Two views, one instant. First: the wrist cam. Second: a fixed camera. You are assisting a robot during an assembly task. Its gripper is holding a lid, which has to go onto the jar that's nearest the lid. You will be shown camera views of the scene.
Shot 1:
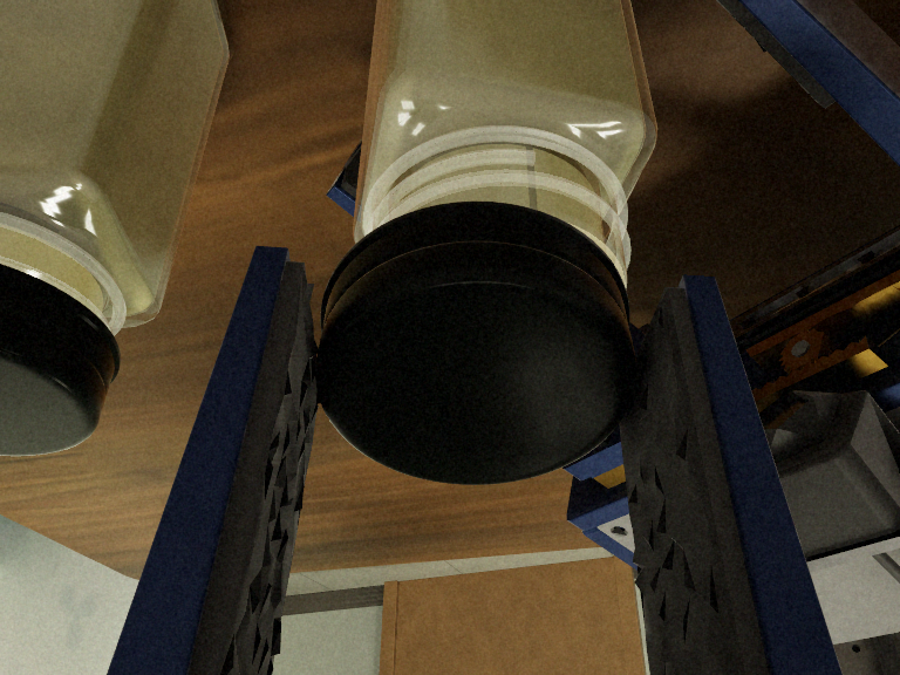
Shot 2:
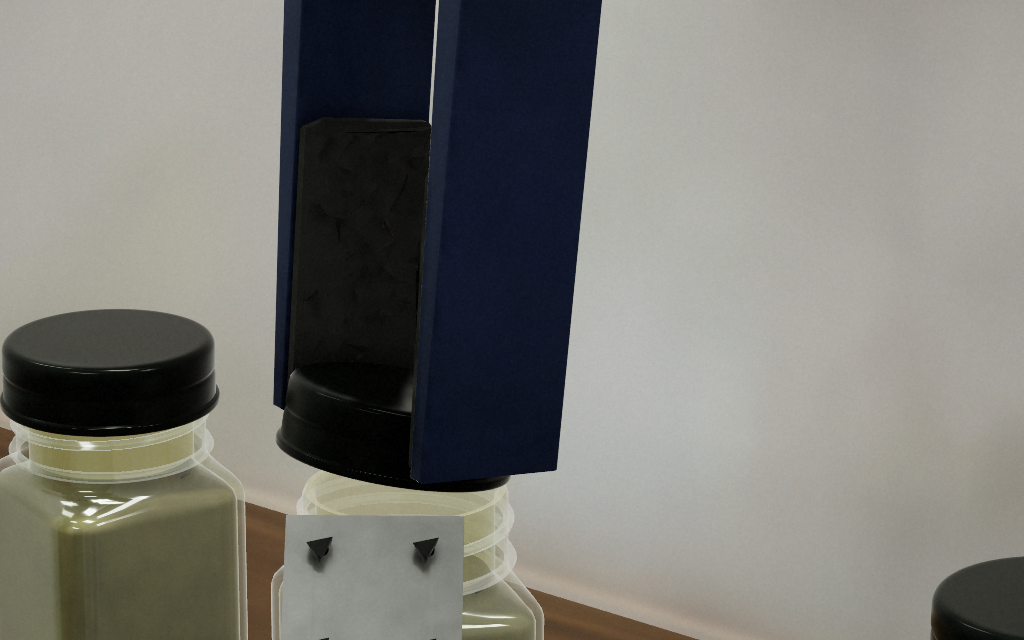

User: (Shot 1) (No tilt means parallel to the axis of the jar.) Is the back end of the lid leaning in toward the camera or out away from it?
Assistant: toward
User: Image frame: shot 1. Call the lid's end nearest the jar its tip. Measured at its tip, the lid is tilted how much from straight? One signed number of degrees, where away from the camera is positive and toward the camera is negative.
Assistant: +12°
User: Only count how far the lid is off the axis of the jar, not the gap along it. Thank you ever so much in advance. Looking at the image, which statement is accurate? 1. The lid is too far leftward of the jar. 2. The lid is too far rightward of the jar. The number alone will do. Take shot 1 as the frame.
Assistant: 1
